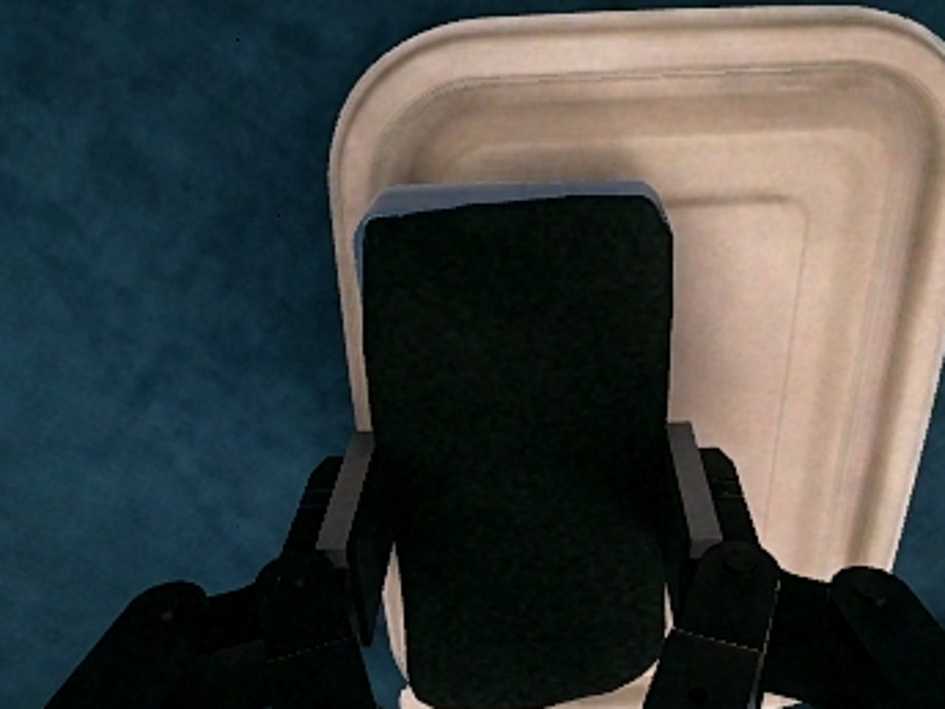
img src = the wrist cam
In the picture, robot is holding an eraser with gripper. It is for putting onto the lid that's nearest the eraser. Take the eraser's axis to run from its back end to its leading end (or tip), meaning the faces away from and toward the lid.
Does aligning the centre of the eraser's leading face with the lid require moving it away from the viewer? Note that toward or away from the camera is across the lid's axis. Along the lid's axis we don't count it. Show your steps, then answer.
Leading end at [524, 425], lid at [650, 454]
Gap along the axis ≈ 1.7 mm
Pushed straight on, it lands at [524, 420]
Its miss has a component of 52.9 px toward the viewer
Scale that way ≈ 3.8 px/mm
Offset = 52.9 / 3.8 = 13.9 mm
Answer: Yes
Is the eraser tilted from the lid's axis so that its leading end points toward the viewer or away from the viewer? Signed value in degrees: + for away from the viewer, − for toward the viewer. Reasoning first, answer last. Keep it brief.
If it were straight, the eraser would be seen about 34° from end-on
It's seen about 34° from end-on
Its back end leans 34 - 34 = 0°
Answer: 0
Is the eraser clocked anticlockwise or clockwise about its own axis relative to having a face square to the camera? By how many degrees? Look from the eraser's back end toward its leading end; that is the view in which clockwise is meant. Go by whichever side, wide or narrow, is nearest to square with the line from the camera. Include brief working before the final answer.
Across its leading end, its midline runs from [398, 427] to [651, 422]
Square to the camera, that would run from [397, 420] to [651, 429]
So it's rolled about 4° anticlockwise
Answer: Anticlockwise, 4°
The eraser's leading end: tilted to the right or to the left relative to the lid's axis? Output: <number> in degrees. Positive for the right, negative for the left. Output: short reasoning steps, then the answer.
Leading end at [524, 425]
20 mm back along its center line: [522, 484]
If it were straight, that would be at [528, 484]
The difference has a component of 5.5 px to the left
At about 5.21 px/mm, that's 5.5 / 5.21 = 1.1 mm
Its back end leans asin(1.1 / 20) = 3° that way, so its leading end points to the right
Answer: 3
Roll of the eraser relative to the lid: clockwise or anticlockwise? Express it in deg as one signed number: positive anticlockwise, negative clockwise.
1
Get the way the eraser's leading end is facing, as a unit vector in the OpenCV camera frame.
[0.01, -0.48, 0.88]
